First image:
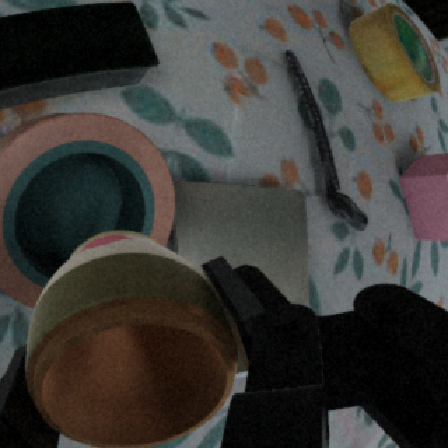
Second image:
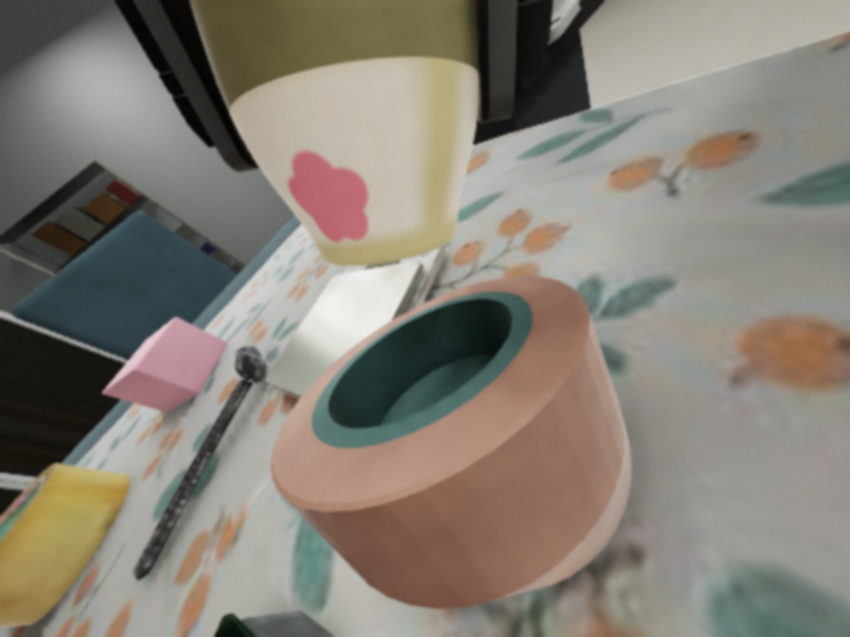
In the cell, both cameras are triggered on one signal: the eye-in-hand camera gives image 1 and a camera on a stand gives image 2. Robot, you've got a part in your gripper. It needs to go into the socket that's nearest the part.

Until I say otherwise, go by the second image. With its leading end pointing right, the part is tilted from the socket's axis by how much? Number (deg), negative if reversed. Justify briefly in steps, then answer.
Leading end at (390, 244)
50 mm back along its center line: (342, 16)
If it were straight, that would be at (291, 60)
The difference has a component of 59.1 px right
At about 4.24 px/mm, that's 59.1 / 4.24 = 13.9 mm
Its back end leans asin(13.9 / 50) = 16° that way, so its leading end points left
Final answer: -16
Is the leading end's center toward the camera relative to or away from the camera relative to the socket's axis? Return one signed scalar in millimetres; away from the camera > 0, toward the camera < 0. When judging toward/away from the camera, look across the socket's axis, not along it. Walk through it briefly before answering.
The second image: leading end at (390, 244), socket at (416, 349)
The first image: leading end at (118, 279), socket at (83, 220)
Let g be the gap along the axis, d the offset away from the second image's camera, and s the offset to the right in the second image
s ≈ 8.8 mm
In the second image it looks 31.6 mm out along the axis: 0.93 g + 0.38 d - 0.02 s = 31.6
In the first image it looks 23.7 mm out along the axis: 0.44 g + 0.9 d + 0.05 s = 23.7
Solving: g = 29.5 mm, d = 11.4 mm
Final answer: 11.4
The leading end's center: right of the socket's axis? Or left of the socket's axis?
Right
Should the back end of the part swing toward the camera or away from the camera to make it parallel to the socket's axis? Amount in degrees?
Away, 12°
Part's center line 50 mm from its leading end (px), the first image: (133, 380)
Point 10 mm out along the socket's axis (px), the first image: (92, 227)
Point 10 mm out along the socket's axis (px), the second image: (399, 321)
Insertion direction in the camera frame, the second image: [0.46, 0.84, 0.30]
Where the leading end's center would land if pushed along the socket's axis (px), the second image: (434, 324)
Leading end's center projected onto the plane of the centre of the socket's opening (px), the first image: (90, 250)
